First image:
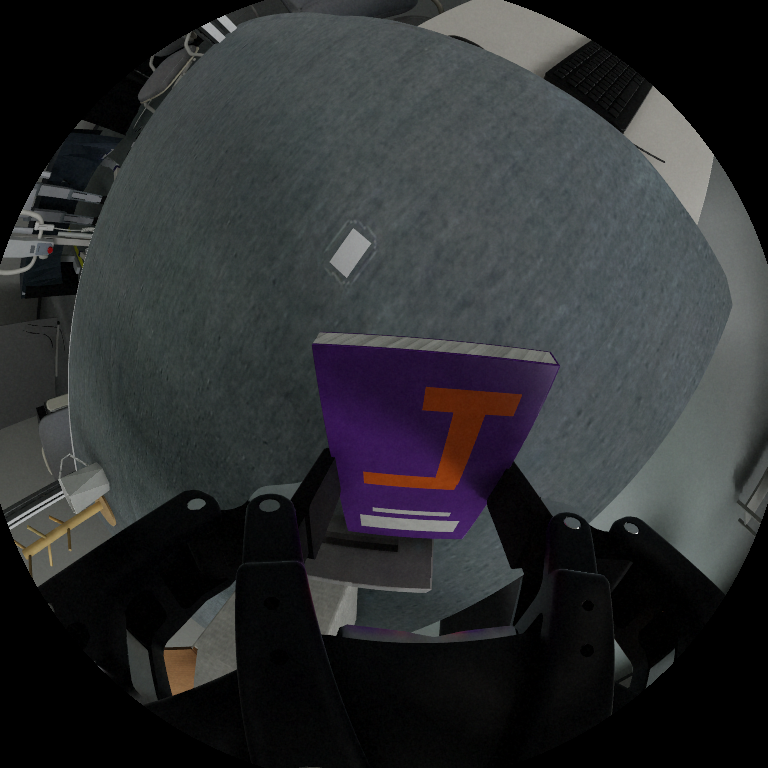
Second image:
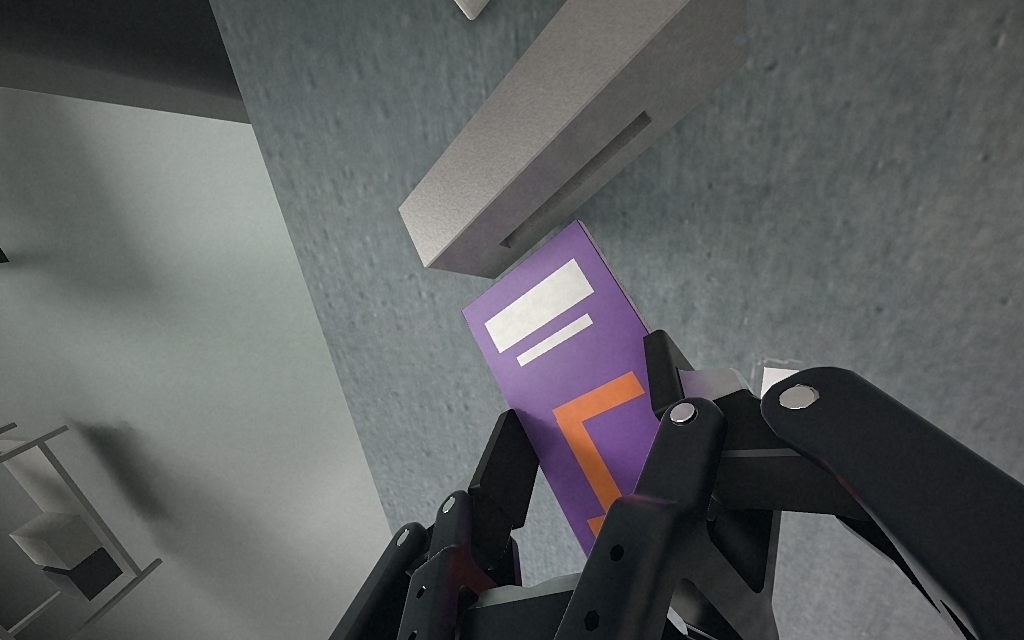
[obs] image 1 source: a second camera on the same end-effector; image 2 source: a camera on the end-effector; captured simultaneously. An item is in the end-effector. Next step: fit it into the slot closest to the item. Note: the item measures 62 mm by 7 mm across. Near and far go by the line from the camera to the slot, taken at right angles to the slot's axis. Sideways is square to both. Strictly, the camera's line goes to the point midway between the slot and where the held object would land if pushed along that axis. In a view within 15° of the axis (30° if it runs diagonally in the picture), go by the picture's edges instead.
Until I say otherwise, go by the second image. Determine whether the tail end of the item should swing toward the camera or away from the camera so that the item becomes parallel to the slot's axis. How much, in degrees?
6 deg toward
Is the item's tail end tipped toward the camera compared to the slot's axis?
No
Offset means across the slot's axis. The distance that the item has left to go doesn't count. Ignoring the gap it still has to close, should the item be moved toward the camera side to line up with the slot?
Yes
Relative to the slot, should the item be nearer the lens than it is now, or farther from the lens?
Nearer
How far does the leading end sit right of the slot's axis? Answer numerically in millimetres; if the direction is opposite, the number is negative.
-31
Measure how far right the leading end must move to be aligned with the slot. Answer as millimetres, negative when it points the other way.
31
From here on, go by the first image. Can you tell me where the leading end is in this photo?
(406, 531)
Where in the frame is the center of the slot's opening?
(342, 539)
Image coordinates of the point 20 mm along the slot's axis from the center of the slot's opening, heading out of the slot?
(336, 529)
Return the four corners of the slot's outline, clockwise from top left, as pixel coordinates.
(292, 524), (398, 539), (397, 552), (289, 536)
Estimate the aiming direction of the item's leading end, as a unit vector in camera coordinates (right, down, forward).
[-0.02, 0.79, 0.62]
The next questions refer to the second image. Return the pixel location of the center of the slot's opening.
(568, 188)
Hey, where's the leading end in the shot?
(516, 270)
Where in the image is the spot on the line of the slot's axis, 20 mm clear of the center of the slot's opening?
(598, 233)
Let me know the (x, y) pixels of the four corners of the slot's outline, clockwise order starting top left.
(498, 244), (646, 107), (652, 120), (510, 248)
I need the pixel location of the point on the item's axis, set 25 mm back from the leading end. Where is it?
(547, 324)
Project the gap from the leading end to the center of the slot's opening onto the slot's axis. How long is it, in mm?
8 mm
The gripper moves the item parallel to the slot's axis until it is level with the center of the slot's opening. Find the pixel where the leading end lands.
(508, 254)
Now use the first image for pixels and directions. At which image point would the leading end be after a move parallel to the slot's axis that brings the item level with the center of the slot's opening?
(405, 535)
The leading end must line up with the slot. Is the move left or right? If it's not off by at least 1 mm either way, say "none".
Left
